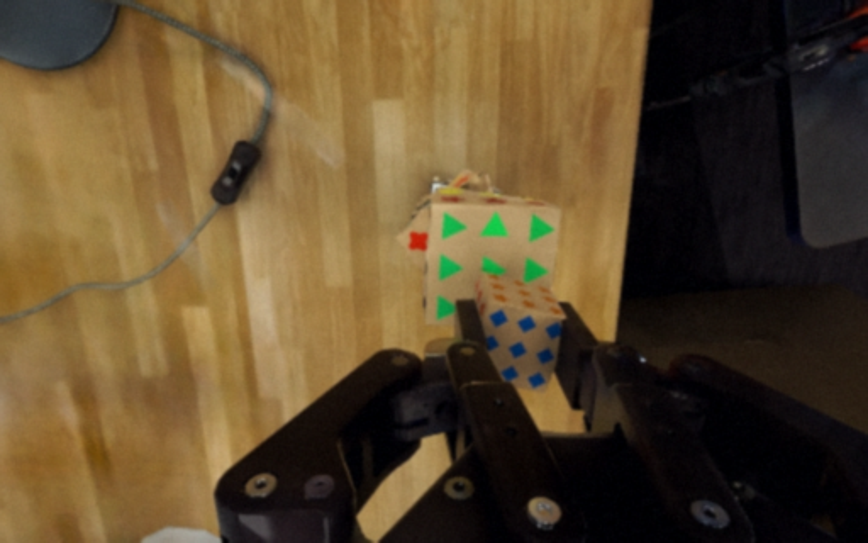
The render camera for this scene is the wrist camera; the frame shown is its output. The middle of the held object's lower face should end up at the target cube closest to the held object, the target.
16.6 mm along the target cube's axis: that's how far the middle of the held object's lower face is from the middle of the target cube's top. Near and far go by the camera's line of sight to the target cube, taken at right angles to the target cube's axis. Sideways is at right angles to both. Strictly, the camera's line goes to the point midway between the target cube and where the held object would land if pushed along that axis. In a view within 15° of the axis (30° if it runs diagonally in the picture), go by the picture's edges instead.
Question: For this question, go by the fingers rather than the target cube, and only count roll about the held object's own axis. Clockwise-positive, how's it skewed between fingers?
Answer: +13°
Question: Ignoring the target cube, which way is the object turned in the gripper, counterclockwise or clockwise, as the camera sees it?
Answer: It's turned clockwise in the gripper.
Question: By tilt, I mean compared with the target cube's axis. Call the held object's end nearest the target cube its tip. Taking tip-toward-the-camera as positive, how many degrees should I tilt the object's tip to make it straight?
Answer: -4 degrees
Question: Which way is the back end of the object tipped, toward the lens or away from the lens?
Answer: Away from the lens
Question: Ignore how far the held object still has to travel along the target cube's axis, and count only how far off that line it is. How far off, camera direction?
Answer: 14.2 mm too far from the camera.
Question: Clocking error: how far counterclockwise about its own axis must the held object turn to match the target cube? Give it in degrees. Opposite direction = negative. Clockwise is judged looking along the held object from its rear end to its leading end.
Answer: 12
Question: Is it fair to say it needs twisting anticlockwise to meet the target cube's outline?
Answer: Yes
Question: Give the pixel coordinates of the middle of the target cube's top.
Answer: (490, 269)
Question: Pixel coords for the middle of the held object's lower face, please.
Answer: (504, 312)
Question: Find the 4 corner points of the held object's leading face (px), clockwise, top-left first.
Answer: (480, 269), (552, 288), (527, 352), (458, 336)
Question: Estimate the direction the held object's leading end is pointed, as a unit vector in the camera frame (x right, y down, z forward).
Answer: [-0.01, -0.33, 0.94]
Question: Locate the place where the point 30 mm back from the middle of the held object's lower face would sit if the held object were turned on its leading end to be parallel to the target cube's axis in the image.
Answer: (515, 343)
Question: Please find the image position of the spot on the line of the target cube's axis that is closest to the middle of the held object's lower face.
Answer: (494, 280)
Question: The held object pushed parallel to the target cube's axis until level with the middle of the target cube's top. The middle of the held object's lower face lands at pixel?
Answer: (499, 299)
